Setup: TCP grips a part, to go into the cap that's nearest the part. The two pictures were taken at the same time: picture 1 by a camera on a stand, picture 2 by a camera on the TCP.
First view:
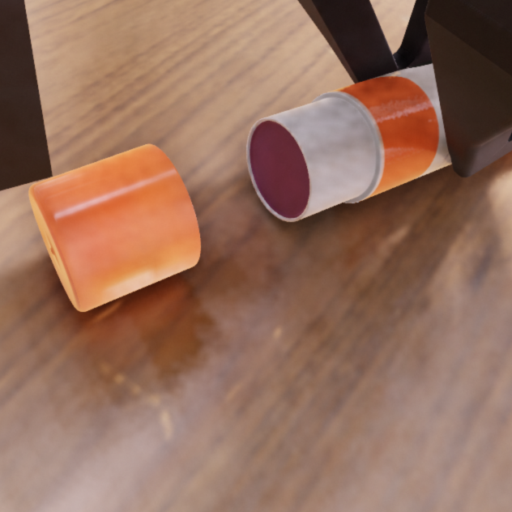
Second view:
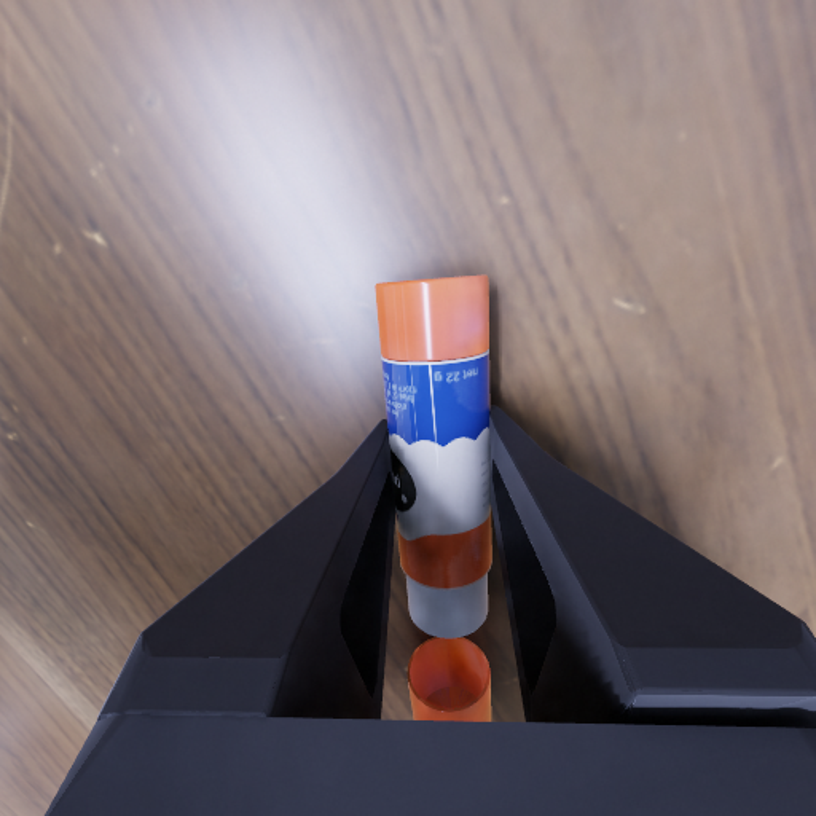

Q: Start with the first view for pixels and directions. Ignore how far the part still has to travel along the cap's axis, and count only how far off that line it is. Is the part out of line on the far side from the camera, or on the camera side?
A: On the camera side, 1.2 mm.
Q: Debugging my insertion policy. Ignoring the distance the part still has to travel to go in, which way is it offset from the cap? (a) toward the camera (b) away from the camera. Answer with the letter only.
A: a
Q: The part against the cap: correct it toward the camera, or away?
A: away
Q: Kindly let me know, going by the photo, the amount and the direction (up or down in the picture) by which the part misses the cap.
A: Down, 1.2 mm
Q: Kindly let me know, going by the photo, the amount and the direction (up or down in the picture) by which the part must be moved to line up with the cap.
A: Up, 1.2 mm
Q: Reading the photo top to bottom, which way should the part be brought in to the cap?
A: Toward the top
